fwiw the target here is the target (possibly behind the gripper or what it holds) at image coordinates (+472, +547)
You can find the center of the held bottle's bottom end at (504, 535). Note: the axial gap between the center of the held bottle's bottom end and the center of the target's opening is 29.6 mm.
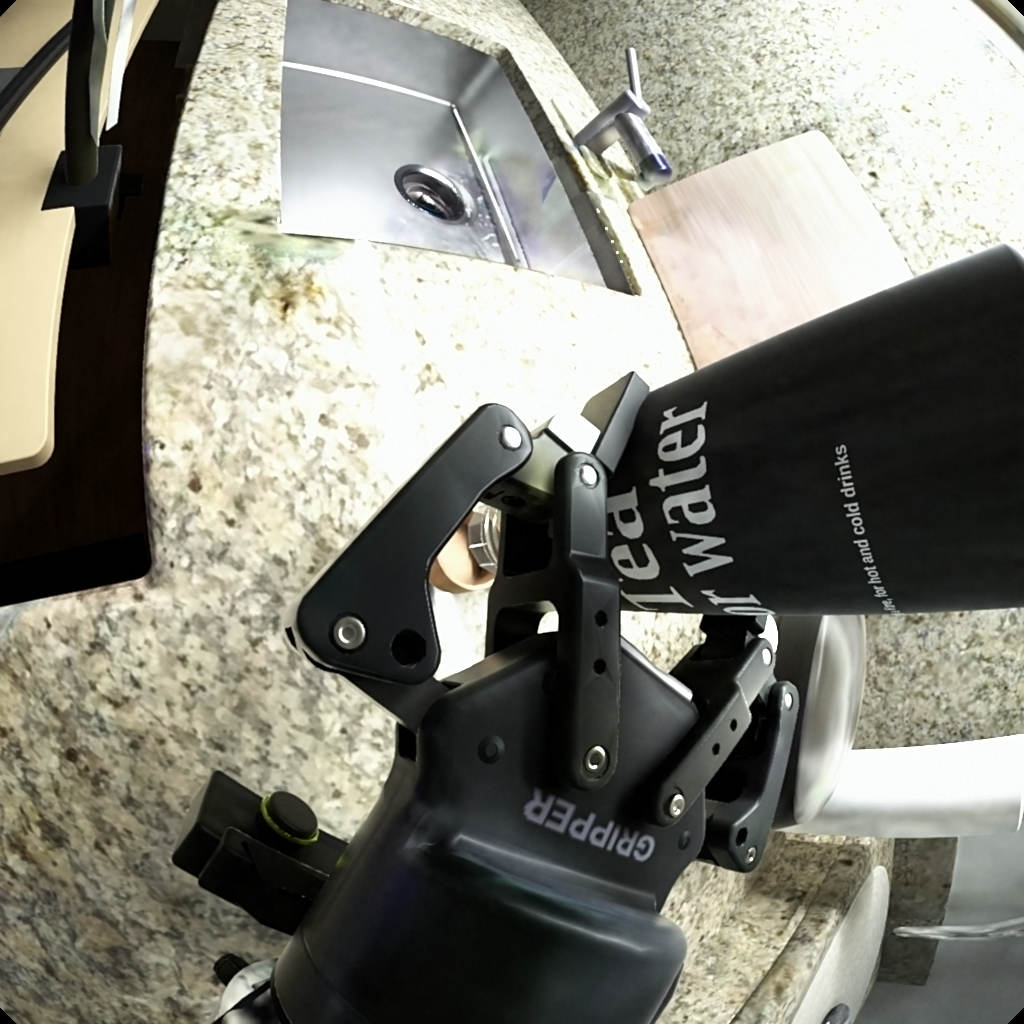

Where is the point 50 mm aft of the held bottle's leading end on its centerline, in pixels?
(560, 525)
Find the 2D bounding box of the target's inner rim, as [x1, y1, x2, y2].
[438, 510, 504, 585]
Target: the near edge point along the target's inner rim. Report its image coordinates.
(440, 558)
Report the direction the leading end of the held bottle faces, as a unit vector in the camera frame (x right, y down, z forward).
[-0.47, 0.13, 0.87]
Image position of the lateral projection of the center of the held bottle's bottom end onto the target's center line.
(504, 536)
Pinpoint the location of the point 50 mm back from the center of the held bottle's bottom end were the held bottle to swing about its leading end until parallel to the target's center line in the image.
(573, 511)
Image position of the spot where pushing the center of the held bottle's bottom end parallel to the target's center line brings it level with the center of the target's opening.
(473, 546)
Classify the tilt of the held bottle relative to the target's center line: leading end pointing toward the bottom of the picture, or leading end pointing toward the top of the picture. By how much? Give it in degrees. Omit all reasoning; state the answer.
up, 4 degrees
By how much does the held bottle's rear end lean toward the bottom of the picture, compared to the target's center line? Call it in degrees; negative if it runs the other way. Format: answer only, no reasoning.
4
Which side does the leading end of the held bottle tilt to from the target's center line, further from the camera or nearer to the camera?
further
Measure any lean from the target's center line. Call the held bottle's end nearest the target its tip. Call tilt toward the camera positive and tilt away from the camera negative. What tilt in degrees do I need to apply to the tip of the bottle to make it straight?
+10°
